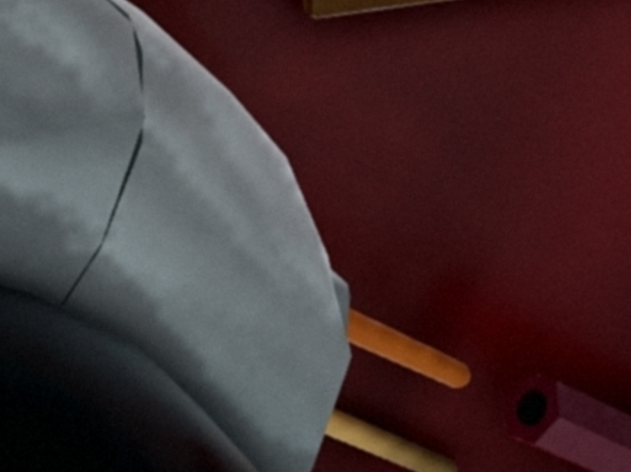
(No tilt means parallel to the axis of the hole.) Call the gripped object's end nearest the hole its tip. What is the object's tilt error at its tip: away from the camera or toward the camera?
The tip is off by 5° away from the camera.
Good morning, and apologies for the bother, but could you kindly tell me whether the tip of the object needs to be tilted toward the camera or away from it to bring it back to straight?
Toward
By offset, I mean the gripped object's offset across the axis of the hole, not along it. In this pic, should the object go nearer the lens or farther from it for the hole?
Nearer
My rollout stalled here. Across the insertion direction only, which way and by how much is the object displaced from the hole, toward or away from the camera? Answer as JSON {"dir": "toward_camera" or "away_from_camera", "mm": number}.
{"dir": "away_from_camera", "mm": 6.6}
